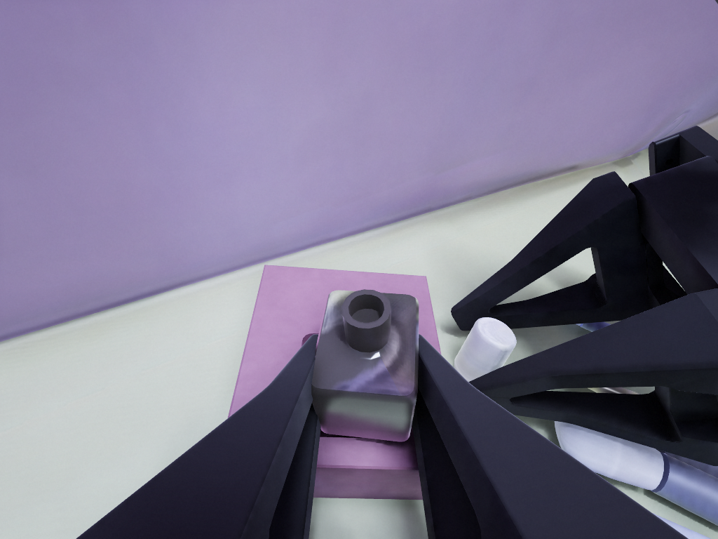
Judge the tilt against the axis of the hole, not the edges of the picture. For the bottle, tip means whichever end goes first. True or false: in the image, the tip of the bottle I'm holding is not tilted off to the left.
True

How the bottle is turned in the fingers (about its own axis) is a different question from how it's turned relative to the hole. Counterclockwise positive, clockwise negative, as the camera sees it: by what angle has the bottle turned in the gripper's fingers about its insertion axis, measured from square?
-7°

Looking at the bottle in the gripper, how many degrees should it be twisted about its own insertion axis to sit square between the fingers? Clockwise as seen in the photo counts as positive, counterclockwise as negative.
-7°

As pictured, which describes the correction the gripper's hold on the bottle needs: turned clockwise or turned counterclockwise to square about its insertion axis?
It needs to be turned counterclockwise.

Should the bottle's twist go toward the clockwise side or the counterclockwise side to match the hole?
counterclockwise

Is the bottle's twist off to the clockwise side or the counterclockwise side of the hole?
clockwise

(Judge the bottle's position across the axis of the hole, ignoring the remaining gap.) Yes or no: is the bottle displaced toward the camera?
Yes

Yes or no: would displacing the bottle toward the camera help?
No

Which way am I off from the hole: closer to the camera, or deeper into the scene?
Closer to the camera.

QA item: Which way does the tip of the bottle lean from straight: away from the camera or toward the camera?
The tip leans 4° away from the camera.

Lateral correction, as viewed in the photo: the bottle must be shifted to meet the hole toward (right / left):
Left
